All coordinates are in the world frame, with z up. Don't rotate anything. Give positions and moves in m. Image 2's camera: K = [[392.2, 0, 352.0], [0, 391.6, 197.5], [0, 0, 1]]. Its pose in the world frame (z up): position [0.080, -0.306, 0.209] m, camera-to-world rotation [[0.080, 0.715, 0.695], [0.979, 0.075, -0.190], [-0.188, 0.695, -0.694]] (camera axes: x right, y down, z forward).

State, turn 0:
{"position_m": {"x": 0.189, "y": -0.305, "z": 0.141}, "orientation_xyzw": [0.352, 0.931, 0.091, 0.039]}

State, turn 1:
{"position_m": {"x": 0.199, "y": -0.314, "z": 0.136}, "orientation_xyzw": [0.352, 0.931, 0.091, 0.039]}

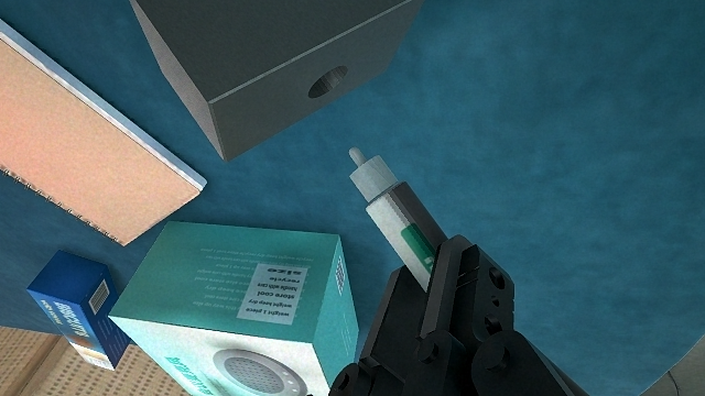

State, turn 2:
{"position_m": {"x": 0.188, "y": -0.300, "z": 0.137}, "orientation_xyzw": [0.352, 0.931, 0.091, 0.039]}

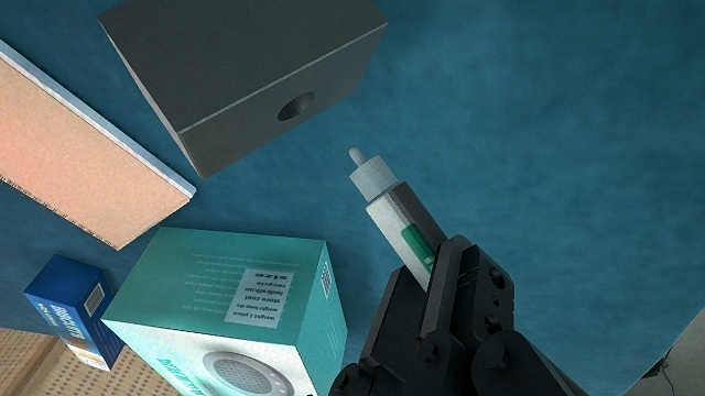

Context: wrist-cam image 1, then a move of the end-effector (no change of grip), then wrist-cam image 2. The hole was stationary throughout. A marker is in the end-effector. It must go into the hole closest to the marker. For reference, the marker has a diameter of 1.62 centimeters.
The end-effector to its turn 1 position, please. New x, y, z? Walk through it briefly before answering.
Now at {"x": 0.188, "y": -0.300, "z": 0.137}
Move by {"x": 0.011, "y": -0.014, "z": -0.001}
x: 0.188 + 0.011 = 0.199
y: -0.300 - 0.014 = -0.314
z: 0.137 - 0.001 = 0.136
Answer: {"x": 0.199, "y": -0.314, "z": 0.136}
